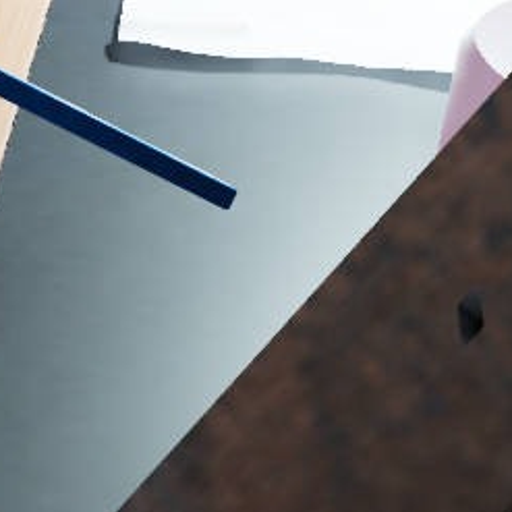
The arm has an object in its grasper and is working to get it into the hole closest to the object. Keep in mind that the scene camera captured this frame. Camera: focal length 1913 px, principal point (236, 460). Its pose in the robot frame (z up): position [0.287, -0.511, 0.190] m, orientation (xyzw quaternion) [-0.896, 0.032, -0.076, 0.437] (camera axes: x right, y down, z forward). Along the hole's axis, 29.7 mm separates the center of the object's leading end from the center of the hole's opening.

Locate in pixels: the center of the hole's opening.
(470, 315)

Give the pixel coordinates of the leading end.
(227, 197)

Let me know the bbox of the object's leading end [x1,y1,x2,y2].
[217, 184, 238, 211]

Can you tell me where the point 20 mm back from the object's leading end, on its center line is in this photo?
(55, 110)

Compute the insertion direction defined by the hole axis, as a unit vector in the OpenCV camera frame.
[0.81, 0.47, 0.36]

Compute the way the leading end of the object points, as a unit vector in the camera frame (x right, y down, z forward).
[0.86, 0.39, 0.32]

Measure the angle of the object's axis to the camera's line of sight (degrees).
75°

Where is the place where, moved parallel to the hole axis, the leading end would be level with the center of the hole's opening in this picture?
(448, 338)

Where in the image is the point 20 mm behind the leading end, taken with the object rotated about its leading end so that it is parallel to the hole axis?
(65, 93)

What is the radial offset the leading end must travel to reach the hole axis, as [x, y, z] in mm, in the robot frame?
[1.8, -0.2, 3.2]

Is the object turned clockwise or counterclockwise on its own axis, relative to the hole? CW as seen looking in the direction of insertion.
Counterclockwise

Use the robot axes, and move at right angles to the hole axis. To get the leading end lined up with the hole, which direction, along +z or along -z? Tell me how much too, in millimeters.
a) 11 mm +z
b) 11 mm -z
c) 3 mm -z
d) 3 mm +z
d

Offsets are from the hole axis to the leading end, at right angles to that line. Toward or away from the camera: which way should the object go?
Toward the camera

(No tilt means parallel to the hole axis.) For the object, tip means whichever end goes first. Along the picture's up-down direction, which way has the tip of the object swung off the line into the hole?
Upward

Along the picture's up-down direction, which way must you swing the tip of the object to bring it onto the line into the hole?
Downward

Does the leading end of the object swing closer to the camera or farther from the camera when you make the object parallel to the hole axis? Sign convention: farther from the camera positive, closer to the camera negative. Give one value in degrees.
1

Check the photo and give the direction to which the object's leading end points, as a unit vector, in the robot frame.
[0.91, -0.10, -0.41]

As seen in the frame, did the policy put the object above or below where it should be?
Below

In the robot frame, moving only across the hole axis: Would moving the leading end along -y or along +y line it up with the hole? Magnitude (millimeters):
0 mm

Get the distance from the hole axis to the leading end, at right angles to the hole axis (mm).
4 mm
